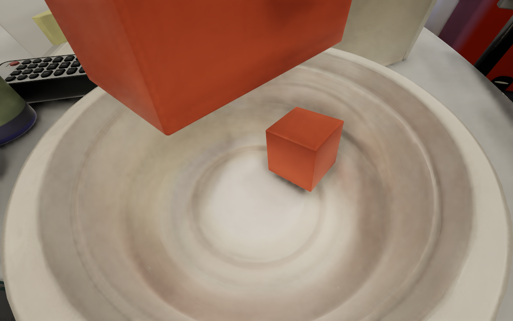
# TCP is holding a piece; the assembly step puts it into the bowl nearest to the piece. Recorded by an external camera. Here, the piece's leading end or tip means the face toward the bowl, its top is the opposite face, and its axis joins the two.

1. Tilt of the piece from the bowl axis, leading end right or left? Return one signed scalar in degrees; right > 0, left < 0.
-1.2
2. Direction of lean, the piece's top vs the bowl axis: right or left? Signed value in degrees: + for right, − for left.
+1.2
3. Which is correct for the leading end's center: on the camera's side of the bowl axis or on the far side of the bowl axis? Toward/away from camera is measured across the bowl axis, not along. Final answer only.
Camera's side
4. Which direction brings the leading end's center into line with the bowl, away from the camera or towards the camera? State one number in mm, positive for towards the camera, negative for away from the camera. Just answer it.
-9.5
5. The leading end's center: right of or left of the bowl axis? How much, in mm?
4.2 mm left
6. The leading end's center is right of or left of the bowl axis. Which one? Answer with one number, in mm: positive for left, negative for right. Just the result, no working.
+4.2
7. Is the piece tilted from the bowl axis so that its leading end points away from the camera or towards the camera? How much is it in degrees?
4.4° towards
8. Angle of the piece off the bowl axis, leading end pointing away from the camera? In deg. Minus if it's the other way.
-4.4
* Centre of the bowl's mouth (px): (254, 120)
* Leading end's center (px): (237, 58)
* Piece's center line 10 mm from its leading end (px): (234, 11)
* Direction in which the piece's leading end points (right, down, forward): [0.00, 0.70, 0.71]
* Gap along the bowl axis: 27.7 mm
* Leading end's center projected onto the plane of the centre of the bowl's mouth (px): (243, 137)
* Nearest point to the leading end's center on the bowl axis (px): (251, 42)
